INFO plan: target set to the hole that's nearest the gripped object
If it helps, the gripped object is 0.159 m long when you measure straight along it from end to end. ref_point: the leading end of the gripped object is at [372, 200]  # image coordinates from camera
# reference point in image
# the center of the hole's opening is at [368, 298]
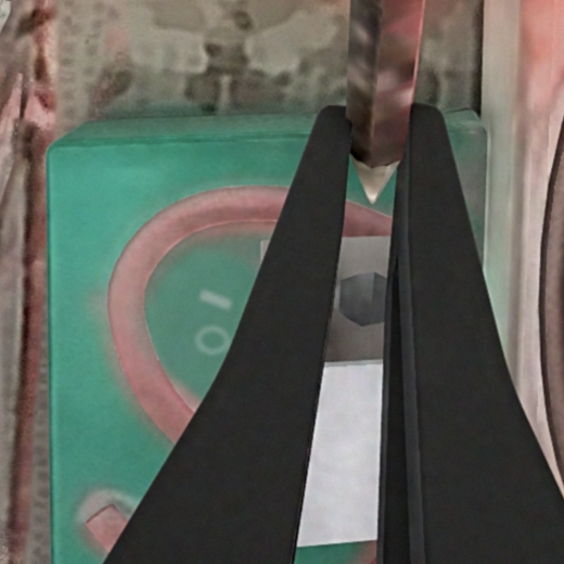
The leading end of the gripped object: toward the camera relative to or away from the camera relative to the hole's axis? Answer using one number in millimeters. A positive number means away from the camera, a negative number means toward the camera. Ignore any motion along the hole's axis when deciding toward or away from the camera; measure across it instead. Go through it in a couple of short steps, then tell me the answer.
Leading end at [372, 200], hole at [368, 298]
Gap along the axis ≈ 14.2 mm
Pushed straight in, it lands at [365, 283]
Its miss has a component of 15.1 px away from the camera
Scale that way ≈ 6.02 px/mm
Offset = 15.1 / 6.02 = 2.5 mm
Final answer: +2.5
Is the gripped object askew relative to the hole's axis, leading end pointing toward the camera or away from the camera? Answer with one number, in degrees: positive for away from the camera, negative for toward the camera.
+14
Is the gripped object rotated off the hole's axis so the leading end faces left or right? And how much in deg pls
0 deg
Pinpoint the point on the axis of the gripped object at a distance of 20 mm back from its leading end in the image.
[381, 93]
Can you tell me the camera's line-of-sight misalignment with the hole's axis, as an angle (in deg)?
42 deg
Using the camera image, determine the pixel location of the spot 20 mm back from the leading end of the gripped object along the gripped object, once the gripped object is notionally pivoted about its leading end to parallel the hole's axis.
[384, 63]
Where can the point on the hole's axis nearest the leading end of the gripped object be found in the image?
[375, 215]
